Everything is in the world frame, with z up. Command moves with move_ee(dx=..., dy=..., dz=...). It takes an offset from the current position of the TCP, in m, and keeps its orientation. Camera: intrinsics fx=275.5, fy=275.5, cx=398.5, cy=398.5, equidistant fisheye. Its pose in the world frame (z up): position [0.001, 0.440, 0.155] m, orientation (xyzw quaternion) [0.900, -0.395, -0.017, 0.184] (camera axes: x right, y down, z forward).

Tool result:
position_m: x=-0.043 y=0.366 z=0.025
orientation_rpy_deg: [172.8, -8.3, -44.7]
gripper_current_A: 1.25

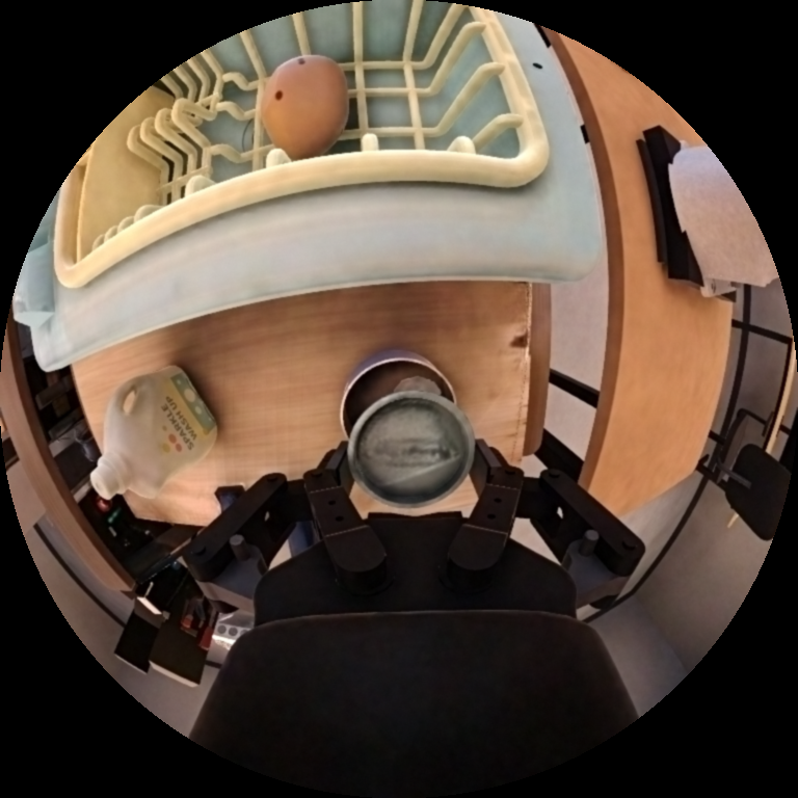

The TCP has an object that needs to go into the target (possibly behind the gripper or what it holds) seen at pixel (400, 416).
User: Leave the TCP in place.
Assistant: move_ee(dx=0.000, dy=0.000, dz=0.000)
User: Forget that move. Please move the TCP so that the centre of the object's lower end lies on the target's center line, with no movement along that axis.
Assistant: move_ee(dx=0.008, dy=0.015, dz=0.000)
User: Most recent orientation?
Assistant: [172.8, -8.3, -44.7]
